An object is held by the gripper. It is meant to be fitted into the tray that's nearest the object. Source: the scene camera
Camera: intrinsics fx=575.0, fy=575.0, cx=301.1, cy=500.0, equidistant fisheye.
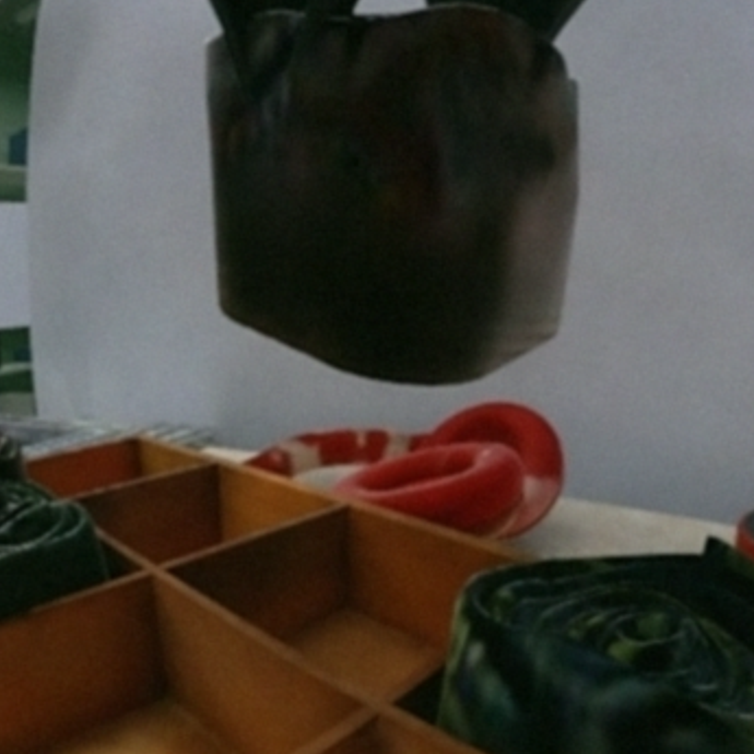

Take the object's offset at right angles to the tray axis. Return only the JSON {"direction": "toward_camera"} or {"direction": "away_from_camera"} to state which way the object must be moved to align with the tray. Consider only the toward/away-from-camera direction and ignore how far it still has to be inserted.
{"direction": "toward_camera"}

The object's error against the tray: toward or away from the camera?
Away

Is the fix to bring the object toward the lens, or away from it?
Toward the lens, 8.5 mm.

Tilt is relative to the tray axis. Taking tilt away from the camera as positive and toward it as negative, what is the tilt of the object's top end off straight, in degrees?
-20.4°

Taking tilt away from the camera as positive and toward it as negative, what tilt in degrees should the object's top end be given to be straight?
+20.4°

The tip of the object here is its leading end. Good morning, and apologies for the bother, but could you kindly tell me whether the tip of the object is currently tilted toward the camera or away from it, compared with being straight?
Away

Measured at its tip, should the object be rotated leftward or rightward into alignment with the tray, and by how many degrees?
Rightward, 4.2°

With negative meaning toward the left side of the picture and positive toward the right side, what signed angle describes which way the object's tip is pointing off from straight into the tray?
-4.2°

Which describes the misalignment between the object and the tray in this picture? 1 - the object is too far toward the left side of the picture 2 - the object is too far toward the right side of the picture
2

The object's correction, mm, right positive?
-6.5 mm
